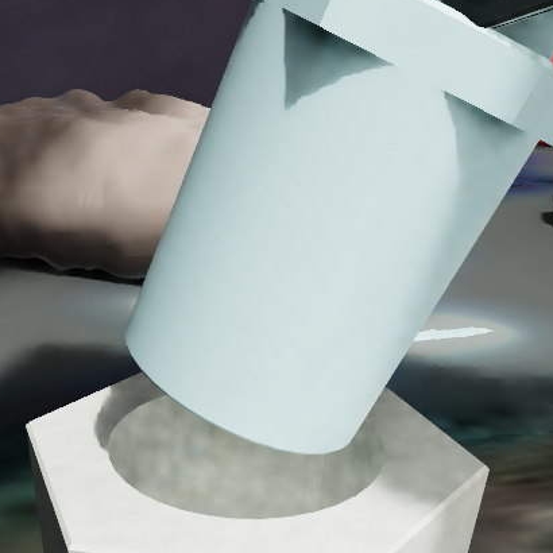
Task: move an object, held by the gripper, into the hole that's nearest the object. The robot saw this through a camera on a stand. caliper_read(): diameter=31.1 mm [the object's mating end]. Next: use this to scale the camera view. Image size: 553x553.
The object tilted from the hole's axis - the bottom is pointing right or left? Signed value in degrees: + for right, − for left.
-23

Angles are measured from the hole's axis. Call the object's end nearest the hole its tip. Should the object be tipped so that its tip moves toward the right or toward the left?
Its tip should move toward the right.

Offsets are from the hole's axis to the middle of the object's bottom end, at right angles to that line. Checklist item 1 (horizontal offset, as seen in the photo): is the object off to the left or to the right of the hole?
Left
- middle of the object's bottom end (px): x=240, y=380
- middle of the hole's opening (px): x=244, y=442
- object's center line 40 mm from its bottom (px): x=418, y=25
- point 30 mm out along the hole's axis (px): x=255, y=198
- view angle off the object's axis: 69 degrees
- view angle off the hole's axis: 61 degrees
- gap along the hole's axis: 9 mm
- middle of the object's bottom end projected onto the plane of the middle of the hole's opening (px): x=238, y=441
